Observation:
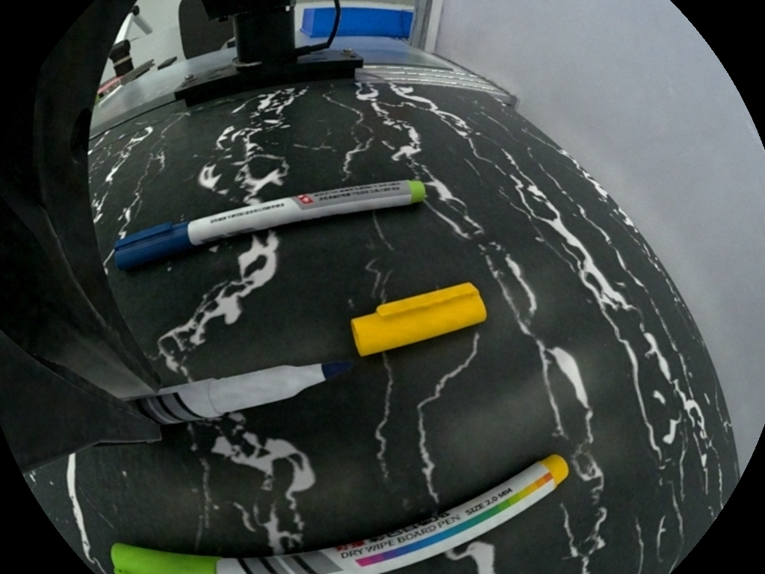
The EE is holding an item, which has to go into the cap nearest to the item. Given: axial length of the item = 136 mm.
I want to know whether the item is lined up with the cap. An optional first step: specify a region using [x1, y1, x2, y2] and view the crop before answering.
[240, 260, 420, 440]
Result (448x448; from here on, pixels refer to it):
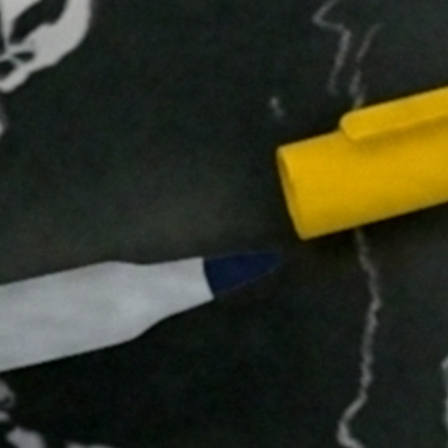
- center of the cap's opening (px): (289, 193)
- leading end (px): (281, 257)
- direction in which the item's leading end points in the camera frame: [0.95, -0.26, 0.17]
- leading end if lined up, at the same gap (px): (258, 201)
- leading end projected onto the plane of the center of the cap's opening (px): (316, 247)
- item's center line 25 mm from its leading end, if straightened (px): (36, 314)

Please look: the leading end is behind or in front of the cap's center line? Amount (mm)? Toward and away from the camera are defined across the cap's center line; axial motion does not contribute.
in front, 12 mm

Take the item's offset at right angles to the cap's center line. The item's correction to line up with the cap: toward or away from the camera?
Away
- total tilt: 5 deg
